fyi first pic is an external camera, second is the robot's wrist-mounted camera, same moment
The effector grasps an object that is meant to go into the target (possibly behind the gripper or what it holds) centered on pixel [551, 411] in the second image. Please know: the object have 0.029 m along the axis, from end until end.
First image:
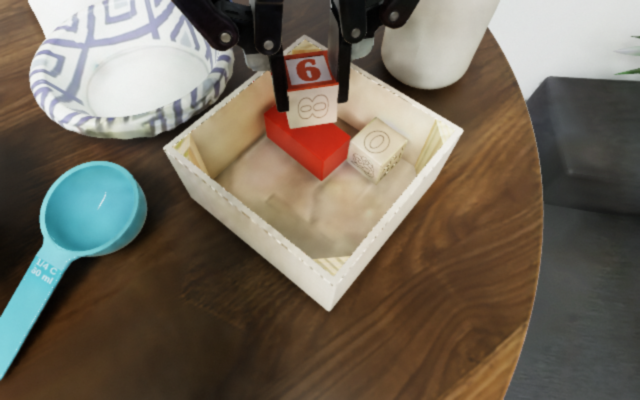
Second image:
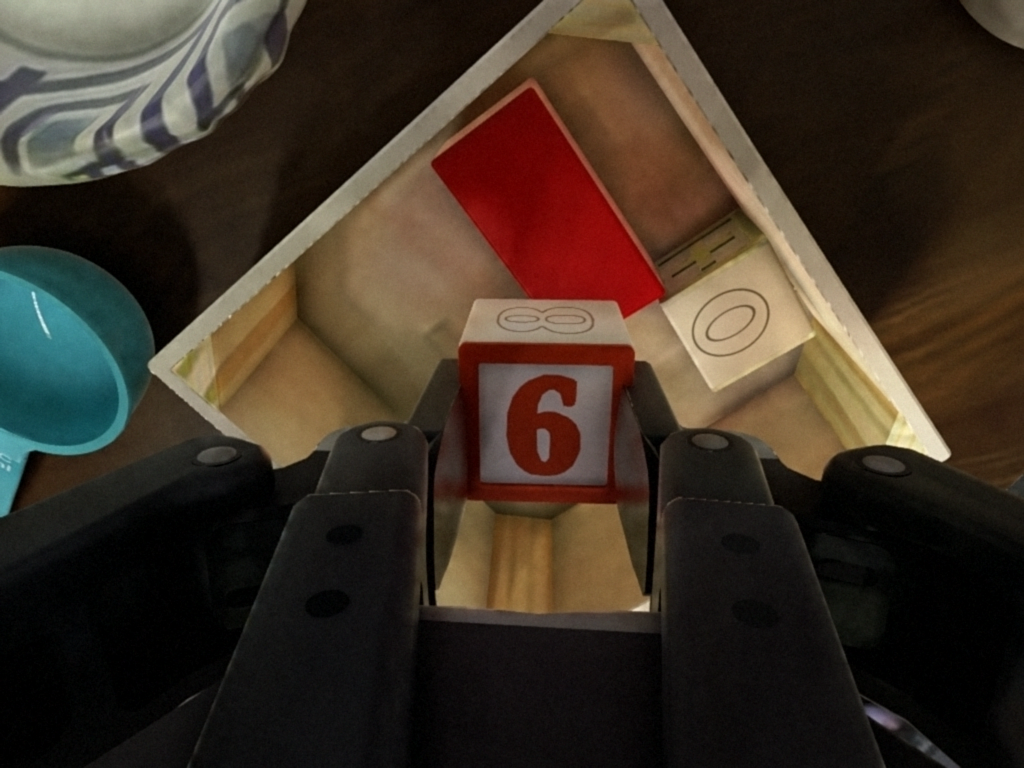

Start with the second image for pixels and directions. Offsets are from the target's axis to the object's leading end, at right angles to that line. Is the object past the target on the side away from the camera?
No

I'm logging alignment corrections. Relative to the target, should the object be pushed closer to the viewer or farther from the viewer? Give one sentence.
It should be pushed farther from the viewer.

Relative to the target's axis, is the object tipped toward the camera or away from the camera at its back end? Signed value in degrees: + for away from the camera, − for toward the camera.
-7

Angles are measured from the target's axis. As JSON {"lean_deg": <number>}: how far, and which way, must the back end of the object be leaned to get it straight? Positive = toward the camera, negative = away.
{"lean_deg": -7}

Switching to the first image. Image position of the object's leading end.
x=309, y=109

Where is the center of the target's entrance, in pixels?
x=317, y=138

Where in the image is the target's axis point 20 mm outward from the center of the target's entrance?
x=317, y=117

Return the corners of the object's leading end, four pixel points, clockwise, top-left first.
x=282, y=96, x=327, y=90, x=337, y=122, x=289, y=129

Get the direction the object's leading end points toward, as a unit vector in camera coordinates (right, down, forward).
[0.00, 0.55, 0.83]

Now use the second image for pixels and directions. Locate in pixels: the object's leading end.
x=544, y=367

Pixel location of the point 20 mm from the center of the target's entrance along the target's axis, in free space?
x=551, y=461

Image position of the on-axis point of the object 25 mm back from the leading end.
x=543, y=416

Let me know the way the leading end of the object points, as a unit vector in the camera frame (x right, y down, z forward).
[0.05, -0.36, 0.93]

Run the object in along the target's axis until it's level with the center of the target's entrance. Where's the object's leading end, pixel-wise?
x=544, y=348

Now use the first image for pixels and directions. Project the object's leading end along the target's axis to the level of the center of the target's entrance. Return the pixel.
x=309, y=119

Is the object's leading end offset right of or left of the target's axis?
left
